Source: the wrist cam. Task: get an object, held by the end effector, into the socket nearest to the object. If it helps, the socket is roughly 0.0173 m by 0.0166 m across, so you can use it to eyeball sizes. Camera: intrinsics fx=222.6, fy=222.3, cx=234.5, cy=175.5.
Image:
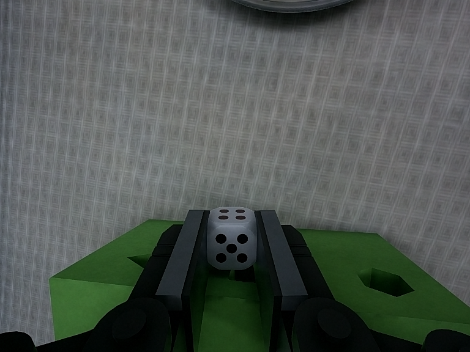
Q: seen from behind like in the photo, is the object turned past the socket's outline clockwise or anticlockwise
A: anticlockwise
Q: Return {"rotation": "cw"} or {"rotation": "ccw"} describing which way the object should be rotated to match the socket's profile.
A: {"rotation": "cw"}
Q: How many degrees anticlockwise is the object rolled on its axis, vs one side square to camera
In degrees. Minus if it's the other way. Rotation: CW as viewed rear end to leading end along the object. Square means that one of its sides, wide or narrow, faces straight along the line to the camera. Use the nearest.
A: 0
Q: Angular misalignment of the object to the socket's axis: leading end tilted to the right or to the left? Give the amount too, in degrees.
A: 0°
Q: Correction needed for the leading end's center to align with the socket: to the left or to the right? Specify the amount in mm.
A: right, 9 mm
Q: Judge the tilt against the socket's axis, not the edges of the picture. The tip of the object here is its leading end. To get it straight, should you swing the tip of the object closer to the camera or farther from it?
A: closer
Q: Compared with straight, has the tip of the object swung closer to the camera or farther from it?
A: farther
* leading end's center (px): [231, 257]
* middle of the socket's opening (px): [255, 269]
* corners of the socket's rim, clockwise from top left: [235, 256], [278, 259], [280, 285], [227, 279]
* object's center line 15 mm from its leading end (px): [232, 218]
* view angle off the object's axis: 57°
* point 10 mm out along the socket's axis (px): [255, 242]
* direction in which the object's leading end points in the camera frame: [-0.01, 0.98, 0.22]
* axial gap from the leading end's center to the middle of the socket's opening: 4 mm
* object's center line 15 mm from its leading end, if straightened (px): [232, 217]
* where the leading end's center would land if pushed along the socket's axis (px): [231, 268]
